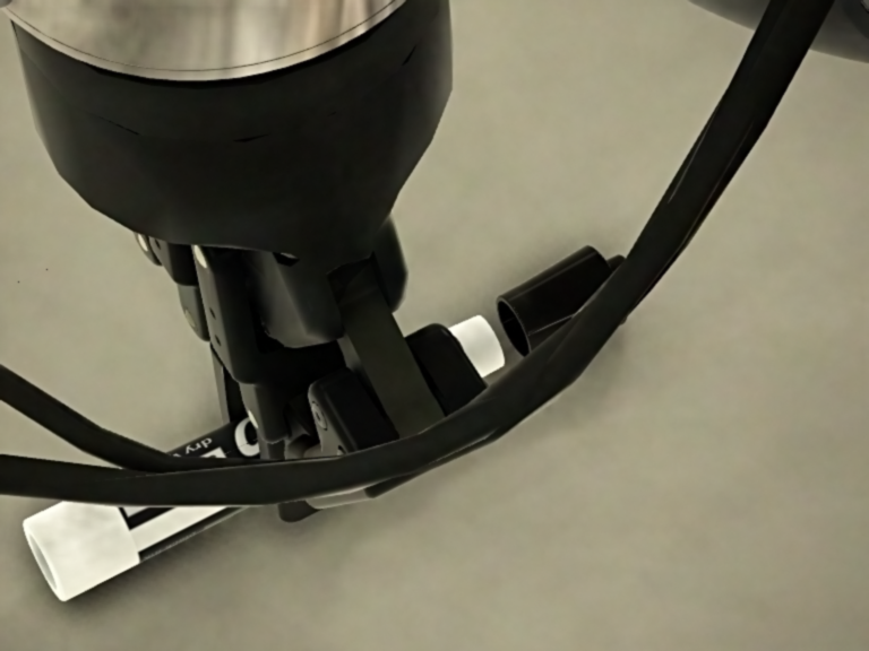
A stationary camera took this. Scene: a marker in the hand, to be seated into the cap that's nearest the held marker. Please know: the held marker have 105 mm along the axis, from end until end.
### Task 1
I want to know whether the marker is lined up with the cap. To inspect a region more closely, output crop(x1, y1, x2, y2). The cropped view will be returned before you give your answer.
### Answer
crop(430, 250, 550, 370)
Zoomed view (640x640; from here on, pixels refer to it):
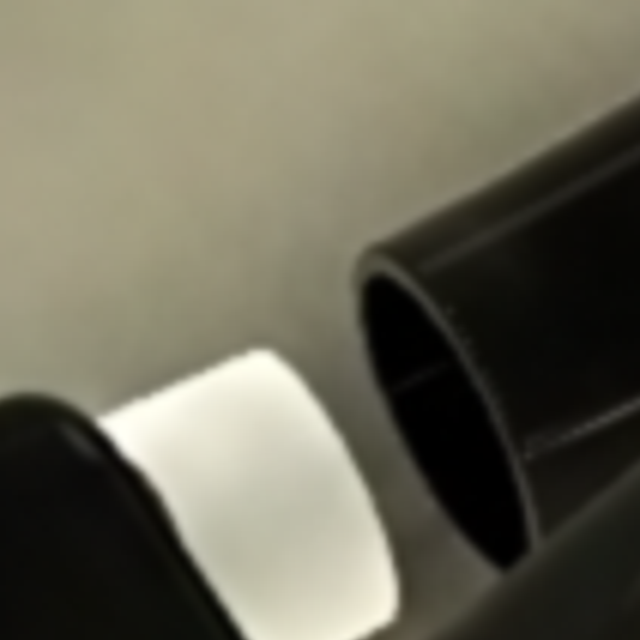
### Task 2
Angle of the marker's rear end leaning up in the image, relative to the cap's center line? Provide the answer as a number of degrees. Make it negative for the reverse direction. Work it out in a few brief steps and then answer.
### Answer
Leading end at [321, 487]
10 mm back along its center line: [101, 595]
If it were straight, that would be at [101, 594]
The difference has a component of 0.5 px down in the image
At about 25.33 px/mm, that's 0.5 / 25.33 = 0.0 mm
Its rear end leans asin(0.0 / 10) = 0° that way
=> 0
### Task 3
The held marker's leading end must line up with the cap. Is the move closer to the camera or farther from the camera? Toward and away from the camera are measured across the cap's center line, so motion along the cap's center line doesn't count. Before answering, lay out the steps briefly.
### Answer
Leading end at [321, 487], cap at [446, 424]
Gap along the axis ≈ 6.3 mm
Pushed straight in, it lands at [457, 419]
Its miss has a component of 12.2 px closer to the camera
Scale that way ≈ 6.77 px/mm
Offset = 12.2 / 6.77 = 1.8 mm
=> Farther
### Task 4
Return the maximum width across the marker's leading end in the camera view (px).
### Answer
305 px
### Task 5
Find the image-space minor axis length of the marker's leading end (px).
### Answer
80 px
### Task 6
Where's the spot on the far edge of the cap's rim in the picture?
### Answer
[406, 443]
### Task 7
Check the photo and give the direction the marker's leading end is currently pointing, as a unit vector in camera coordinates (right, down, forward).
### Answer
[0.87, -0.43, 0.25]
